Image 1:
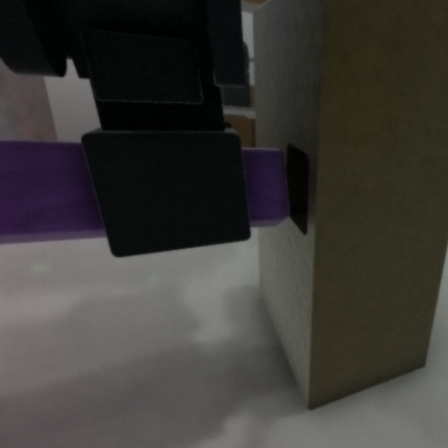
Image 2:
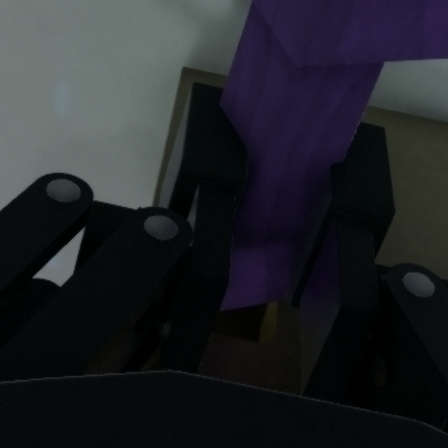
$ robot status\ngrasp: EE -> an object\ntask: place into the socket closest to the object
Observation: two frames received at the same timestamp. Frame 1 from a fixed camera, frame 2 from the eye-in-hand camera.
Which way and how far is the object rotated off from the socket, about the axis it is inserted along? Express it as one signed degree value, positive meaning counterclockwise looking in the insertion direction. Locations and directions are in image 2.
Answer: +28°

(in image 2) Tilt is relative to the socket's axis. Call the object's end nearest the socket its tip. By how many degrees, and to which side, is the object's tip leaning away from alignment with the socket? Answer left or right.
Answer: 4 degrees, left

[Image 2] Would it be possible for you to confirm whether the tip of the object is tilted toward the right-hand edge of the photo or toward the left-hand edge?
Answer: It is tilted toward the left-hand edge.

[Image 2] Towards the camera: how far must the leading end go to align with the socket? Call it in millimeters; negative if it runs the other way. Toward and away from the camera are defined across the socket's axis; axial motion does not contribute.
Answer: 0
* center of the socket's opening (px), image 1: (296,187)
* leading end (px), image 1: (282,189)
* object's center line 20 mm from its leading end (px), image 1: (157,191)
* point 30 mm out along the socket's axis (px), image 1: (97,194)
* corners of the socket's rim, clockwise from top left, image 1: (286,141), (309,155), (307,238), (286,212)
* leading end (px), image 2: (228,272)
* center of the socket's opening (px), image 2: (224,288)
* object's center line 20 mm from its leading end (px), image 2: (269,162)
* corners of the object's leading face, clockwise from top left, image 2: (170,241), (249,231), (288,304), (205,318)
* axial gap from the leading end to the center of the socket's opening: 3 mm
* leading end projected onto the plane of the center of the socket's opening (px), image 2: (224,286)
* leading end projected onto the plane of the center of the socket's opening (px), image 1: (296,189)

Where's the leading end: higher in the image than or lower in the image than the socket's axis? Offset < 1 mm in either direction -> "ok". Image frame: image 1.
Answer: ok

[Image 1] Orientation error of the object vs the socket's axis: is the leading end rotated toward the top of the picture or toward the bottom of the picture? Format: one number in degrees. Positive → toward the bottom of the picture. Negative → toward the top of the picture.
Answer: +1
